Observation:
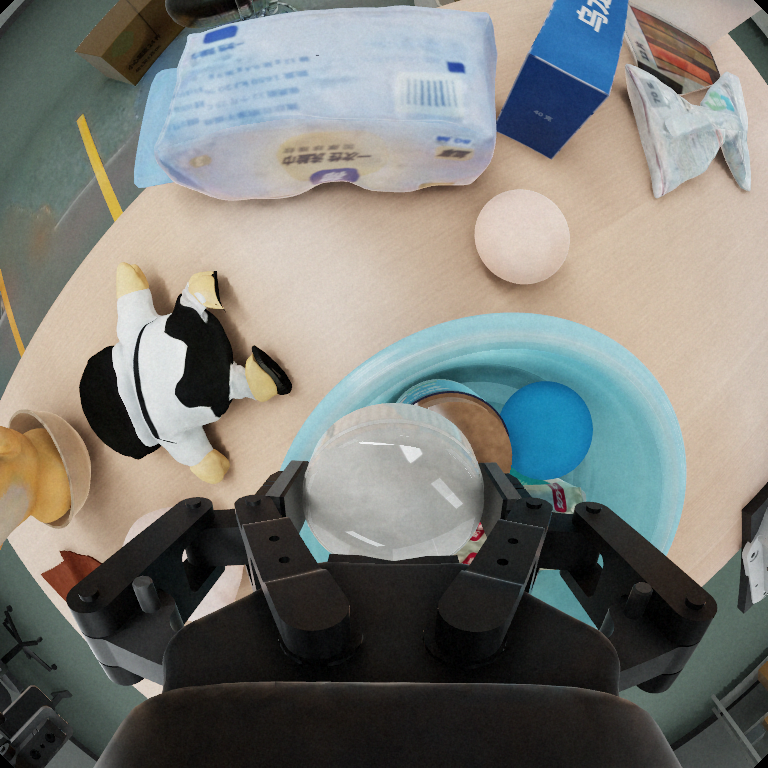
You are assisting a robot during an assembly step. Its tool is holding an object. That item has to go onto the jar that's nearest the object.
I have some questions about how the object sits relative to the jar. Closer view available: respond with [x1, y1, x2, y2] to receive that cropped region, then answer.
[230, 340, 630, 740]
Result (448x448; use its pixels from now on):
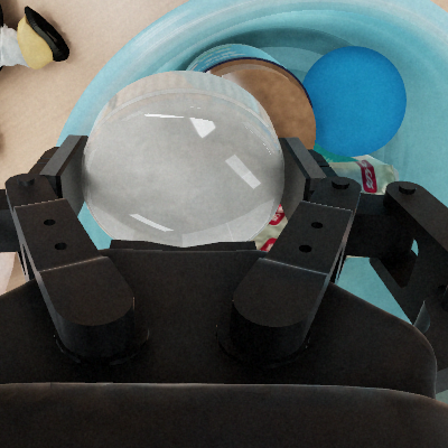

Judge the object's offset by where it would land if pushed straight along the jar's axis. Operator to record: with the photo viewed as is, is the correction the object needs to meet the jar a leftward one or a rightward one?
Rightward

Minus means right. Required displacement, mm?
-28 mm

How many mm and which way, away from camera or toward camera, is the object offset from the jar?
9 mm toward the camera.

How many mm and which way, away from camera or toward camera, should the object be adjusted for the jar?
9 mm away from the camera.

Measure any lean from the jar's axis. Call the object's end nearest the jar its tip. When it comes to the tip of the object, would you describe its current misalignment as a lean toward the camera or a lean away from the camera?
Toward

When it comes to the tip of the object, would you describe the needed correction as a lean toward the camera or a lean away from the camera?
Away

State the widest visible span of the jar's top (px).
140 px

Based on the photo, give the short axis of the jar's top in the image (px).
128 px

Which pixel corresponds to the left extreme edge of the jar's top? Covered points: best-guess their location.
[179, 151]

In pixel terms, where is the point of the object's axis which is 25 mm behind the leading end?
[182, 199]

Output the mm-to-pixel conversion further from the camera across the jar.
2.1

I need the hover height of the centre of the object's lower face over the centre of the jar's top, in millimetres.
28 mm

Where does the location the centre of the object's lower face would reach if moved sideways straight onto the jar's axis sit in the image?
[259, 163]

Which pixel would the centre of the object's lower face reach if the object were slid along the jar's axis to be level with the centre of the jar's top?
[183, 131]
